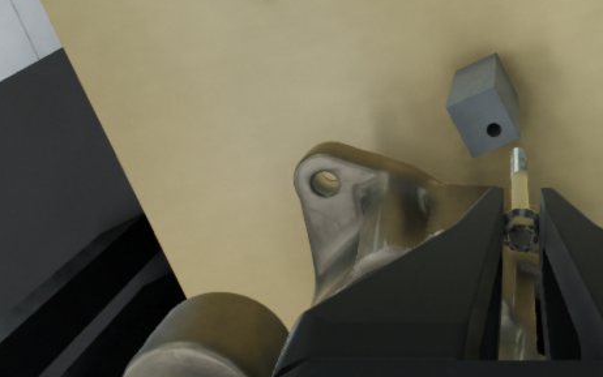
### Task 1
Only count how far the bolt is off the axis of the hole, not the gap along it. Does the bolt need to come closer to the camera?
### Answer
No.

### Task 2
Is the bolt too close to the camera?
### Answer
Yes.

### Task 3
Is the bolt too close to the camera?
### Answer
Yes.

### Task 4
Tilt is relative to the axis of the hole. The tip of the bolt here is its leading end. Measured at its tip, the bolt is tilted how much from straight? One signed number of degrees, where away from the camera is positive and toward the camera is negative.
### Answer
+7°

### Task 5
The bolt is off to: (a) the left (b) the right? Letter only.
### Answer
b
